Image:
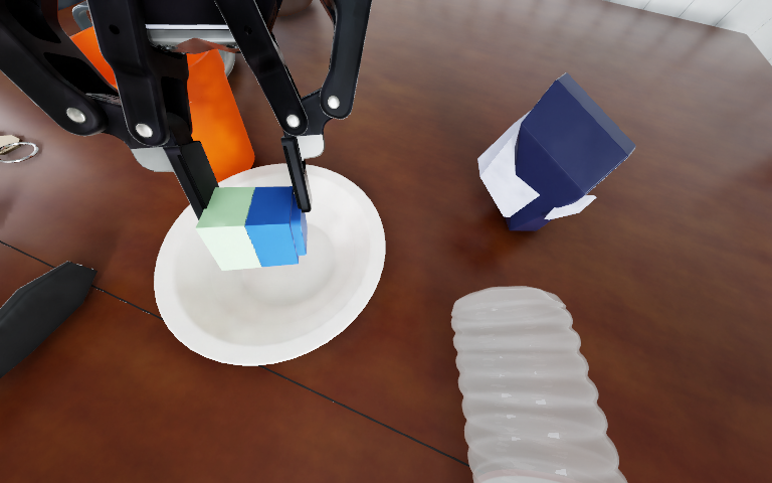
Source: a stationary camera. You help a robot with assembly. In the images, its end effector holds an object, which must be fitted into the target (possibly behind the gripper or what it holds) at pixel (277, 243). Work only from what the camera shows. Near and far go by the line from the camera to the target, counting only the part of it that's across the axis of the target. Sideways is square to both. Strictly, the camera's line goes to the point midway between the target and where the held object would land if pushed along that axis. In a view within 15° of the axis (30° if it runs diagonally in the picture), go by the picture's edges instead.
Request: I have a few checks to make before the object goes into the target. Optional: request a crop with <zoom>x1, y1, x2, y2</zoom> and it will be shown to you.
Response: <zoom>110, 80, 510, 480</zoom>
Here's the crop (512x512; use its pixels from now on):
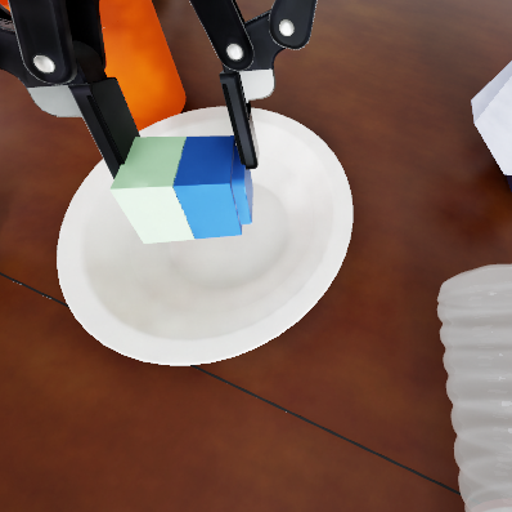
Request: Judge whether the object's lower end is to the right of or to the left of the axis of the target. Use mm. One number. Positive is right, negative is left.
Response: -6.4
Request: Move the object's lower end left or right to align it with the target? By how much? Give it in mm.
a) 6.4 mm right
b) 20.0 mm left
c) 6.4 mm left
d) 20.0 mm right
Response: a
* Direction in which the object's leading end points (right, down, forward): [-0.12, 0.68, 0.72]
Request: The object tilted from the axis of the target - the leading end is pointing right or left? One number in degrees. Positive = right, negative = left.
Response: -14
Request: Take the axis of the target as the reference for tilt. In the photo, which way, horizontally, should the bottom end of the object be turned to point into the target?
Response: Right
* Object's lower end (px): (199, 212)
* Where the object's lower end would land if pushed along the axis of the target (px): (206, 220)
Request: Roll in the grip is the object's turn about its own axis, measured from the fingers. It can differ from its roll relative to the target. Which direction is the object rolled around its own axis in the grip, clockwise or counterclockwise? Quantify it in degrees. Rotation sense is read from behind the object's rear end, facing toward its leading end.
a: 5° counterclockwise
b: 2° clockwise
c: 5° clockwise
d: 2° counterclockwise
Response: b
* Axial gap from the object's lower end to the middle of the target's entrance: 8.9 mm
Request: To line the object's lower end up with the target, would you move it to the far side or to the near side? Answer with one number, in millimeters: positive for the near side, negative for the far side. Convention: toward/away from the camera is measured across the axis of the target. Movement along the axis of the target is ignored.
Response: -3.0
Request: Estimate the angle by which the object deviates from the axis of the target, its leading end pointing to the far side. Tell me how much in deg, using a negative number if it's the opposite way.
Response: -10
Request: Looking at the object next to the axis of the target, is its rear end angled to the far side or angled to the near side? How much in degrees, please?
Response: 10° to the far side
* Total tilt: 17°
